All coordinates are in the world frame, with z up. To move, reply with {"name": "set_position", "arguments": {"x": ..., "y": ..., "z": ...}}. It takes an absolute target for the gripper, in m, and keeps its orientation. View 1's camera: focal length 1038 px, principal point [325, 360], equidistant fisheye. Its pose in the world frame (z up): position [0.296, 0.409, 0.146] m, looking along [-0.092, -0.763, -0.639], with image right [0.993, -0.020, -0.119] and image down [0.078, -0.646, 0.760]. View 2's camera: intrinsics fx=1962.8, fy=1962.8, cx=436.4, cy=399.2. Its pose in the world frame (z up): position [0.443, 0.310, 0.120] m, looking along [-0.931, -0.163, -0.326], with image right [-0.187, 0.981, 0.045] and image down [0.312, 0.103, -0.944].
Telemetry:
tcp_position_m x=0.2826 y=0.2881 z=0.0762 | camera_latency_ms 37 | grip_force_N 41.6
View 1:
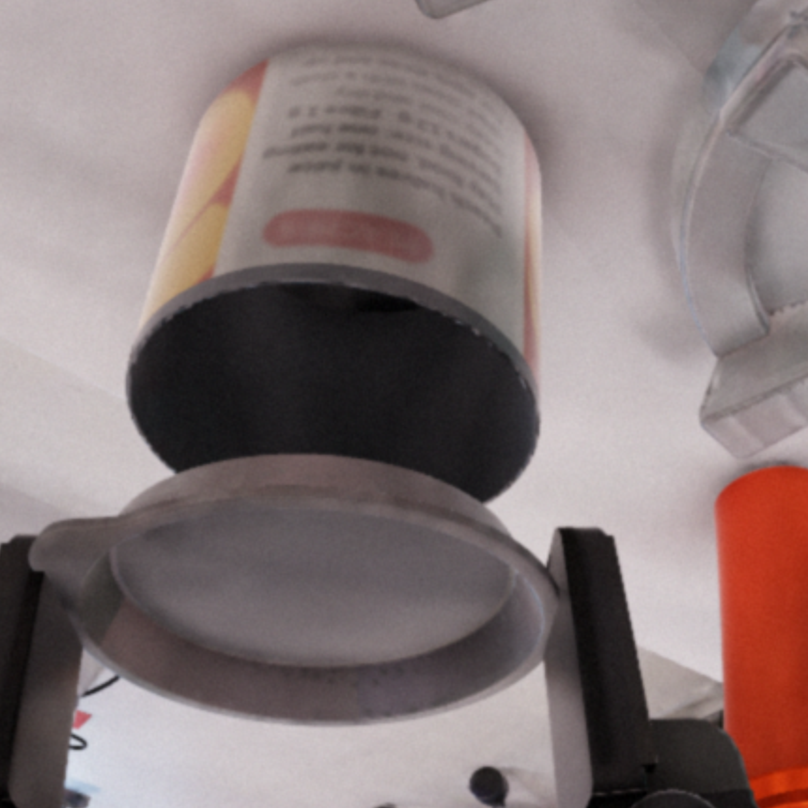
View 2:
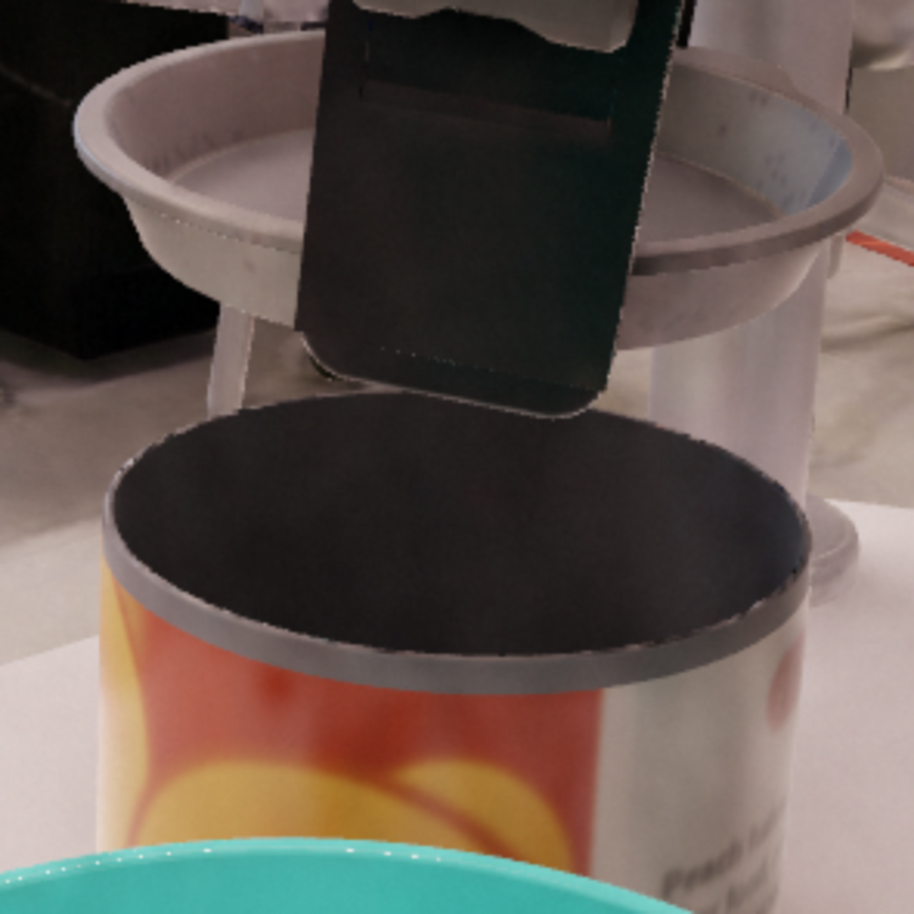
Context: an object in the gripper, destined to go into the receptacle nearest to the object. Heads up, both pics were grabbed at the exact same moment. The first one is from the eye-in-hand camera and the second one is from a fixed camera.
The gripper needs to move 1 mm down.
{"name": "set_position", "arguments": {"x": 0.2826, "y": 0.2881, "z": 0.0752}}

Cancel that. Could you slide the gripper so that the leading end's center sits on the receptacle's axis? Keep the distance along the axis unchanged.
{"name": "set_position", "arguments": {"x": 0.2820, "y": 0.2880, "z": 0.0762}}
